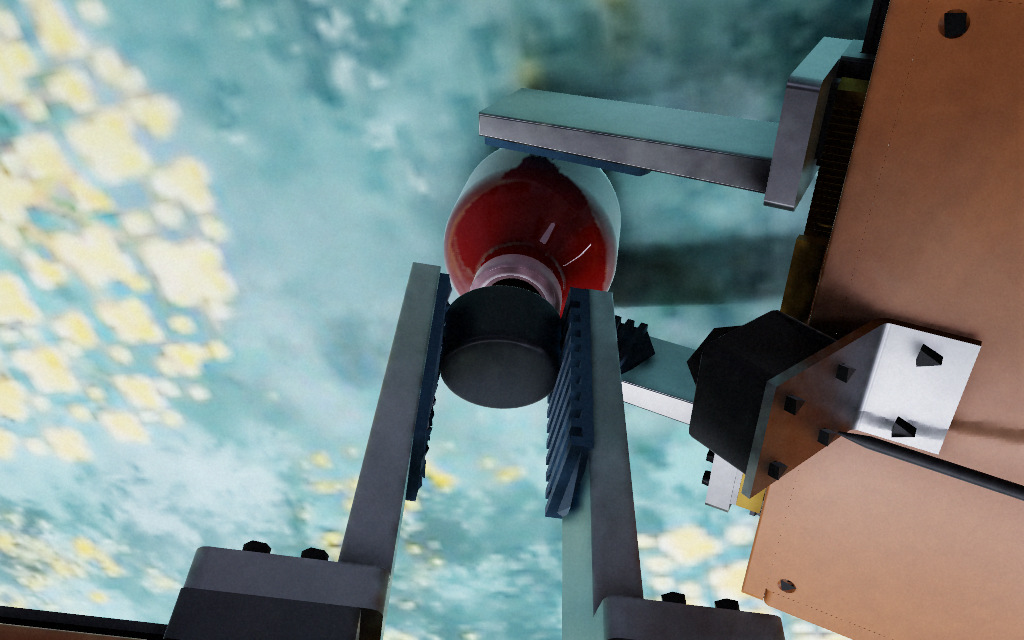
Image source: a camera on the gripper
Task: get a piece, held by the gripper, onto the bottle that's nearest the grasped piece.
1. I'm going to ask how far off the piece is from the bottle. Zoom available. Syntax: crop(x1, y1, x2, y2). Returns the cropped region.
crop(360, 220, 600, 460)
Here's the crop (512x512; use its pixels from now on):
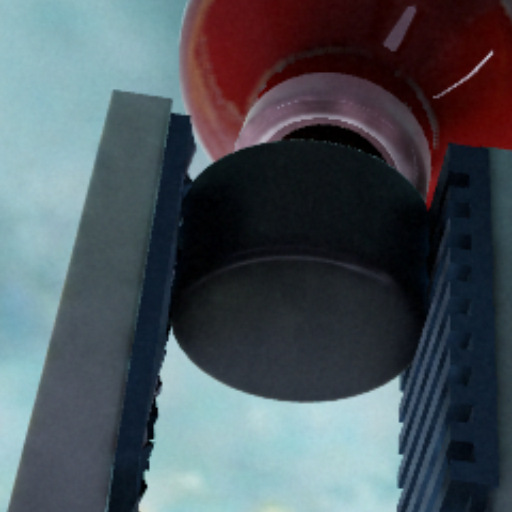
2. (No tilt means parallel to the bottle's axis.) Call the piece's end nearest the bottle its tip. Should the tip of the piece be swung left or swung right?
It should be swung right.
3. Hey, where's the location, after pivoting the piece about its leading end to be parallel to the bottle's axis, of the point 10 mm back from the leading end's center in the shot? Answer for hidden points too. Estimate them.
(287, 280)
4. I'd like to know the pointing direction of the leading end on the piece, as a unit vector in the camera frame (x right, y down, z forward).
[0.05, -0.75, 0.66]
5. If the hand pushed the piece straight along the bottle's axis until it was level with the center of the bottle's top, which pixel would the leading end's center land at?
(323, 164)
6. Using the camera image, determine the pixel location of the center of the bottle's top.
(328, 185)
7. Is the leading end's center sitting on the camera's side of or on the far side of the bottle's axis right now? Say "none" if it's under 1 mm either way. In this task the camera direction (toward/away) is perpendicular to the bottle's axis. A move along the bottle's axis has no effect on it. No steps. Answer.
camera's side
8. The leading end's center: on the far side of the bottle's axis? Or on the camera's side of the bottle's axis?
camera's side
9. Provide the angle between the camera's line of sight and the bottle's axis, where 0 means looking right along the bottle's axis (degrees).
33.0°
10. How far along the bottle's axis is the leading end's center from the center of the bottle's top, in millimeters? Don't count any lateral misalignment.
12.2 mm
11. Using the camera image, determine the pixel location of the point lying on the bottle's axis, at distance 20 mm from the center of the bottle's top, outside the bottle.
(296, 290)
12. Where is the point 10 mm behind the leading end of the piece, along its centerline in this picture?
(299, 301)
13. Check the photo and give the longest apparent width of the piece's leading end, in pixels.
252 px
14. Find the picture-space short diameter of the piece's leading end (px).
165 px
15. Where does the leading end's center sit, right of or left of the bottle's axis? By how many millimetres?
left, 1.1 mm
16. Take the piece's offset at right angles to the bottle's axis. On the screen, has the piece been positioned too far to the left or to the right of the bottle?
It has been positioned too far to the left.
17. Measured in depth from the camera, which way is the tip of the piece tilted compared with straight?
Toward the camera
